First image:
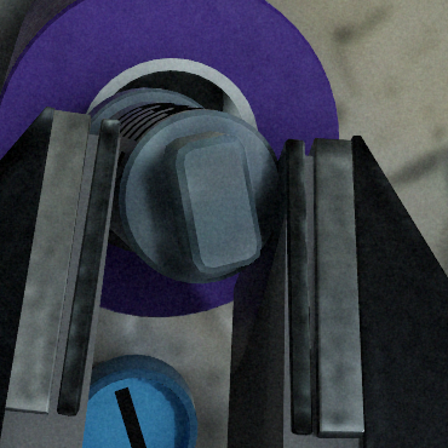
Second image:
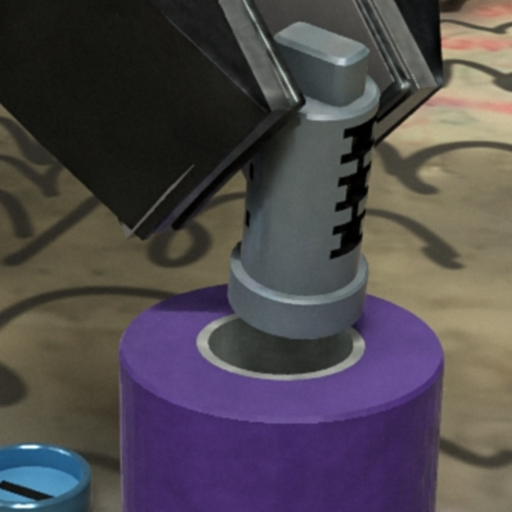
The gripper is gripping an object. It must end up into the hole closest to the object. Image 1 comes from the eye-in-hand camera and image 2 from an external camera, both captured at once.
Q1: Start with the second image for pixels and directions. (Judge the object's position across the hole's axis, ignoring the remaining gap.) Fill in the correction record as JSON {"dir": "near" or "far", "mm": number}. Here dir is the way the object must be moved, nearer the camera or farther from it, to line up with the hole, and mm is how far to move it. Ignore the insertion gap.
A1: {"dir": "near", "mm": 2}
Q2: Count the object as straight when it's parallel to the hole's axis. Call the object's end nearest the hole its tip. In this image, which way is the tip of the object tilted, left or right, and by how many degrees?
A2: Left, 3 degrees
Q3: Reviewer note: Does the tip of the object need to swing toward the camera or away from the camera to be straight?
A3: The tip needs to swing 12° toward the camera.
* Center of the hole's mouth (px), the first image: [169, 148]
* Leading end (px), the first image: [143, 165]
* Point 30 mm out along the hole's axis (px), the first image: [202, 258]
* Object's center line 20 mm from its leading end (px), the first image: [187, 187]
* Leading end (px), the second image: [295, 299]
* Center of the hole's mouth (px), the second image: [280, 342]
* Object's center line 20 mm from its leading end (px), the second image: [311, 138]
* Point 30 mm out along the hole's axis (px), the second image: [286, 70]
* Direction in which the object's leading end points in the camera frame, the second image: [-0.03, 0.83, 0.55]
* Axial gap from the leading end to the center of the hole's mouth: 4 mm
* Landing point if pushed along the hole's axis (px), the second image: [294, 333]
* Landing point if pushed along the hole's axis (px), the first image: [141, 154]
